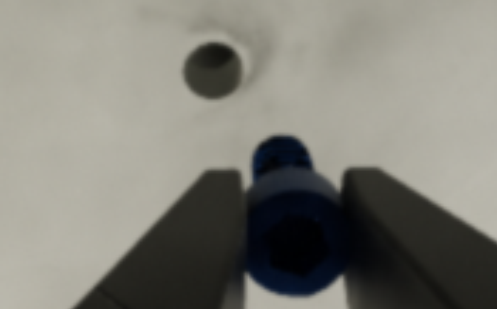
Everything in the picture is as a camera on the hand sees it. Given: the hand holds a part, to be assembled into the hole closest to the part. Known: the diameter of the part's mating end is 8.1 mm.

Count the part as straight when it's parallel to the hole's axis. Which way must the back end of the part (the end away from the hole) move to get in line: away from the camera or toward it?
Away from the camera
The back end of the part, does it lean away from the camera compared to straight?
No
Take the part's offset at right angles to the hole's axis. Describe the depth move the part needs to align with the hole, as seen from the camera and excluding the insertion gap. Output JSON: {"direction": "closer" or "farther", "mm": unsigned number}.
{"direction": "closer", "mm": 8.1}
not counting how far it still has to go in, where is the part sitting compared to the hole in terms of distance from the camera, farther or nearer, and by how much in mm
farther, 8.1 mm
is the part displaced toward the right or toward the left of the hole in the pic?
toward the right
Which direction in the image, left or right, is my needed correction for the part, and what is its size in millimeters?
Left, 7.2 mm
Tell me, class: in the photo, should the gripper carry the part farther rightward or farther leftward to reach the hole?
It should carry it farther leftward.
